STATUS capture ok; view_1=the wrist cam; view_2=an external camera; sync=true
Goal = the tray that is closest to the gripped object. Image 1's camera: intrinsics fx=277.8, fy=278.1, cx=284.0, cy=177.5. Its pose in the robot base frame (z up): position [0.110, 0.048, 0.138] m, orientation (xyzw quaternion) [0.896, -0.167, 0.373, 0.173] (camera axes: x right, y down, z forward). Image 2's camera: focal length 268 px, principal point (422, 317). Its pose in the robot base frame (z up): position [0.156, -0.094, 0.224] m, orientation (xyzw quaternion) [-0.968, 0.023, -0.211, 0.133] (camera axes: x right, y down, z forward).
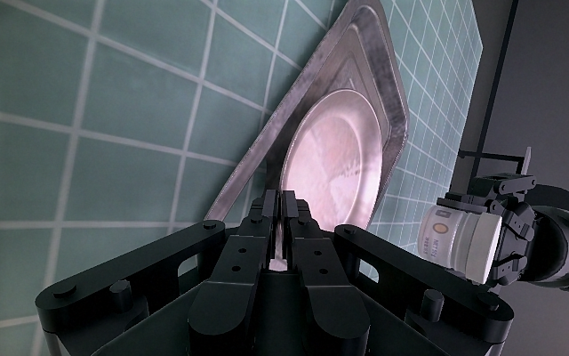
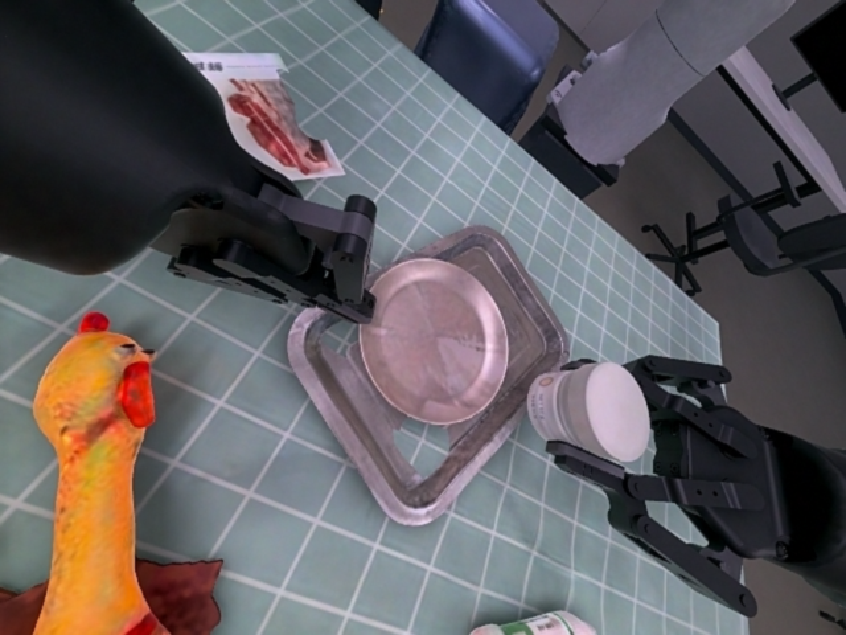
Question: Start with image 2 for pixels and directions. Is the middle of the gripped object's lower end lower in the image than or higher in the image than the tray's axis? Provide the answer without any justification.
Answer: higher

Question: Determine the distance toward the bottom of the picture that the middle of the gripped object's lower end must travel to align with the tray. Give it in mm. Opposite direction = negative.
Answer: 11

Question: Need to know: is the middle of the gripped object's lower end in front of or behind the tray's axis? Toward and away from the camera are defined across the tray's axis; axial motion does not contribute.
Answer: in front

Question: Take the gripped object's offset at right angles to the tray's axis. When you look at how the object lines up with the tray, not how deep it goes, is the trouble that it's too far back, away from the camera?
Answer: No

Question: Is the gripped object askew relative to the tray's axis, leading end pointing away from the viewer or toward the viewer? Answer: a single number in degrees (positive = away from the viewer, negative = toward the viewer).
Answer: -1

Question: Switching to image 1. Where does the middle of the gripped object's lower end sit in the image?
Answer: (328, 182)

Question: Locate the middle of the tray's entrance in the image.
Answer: (342, 172)

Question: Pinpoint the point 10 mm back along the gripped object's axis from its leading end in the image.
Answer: (339, 184)

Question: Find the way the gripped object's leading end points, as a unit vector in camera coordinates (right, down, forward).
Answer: [-0.74, -0.18, 0.65]

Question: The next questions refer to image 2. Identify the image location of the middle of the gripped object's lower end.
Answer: (436, 338)

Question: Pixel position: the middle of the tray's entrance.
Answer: (460, 342)

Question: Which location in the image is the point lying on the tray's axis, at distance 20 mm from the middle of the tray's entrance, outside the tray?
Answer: (472, 337)

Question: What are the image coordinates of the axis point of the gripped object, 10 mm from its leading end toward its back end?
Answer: (441, 335)

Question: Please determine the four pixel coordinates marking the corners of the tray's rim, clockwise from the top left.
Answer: (289, 330), (487, 227), (568, 349), (415, 523)

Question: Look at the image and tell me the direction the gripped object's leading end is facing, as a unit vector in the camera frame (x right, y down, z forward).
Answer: [-0.42, 0.27, 0.87]

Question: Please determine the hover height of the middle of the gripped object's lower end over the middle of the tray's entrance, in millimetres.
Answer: 4 mm

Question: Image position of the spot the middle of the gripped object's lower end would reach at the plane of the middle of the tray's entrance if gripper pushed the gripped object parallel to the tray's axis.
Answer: (434, 338)

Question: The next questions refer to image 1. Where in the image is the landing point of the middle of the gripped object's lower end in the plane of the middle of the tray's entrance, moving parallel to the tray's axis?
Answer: (324, 181)

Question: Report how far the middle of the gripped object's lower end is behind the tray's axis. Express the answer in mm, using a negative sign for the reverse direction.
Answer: -24
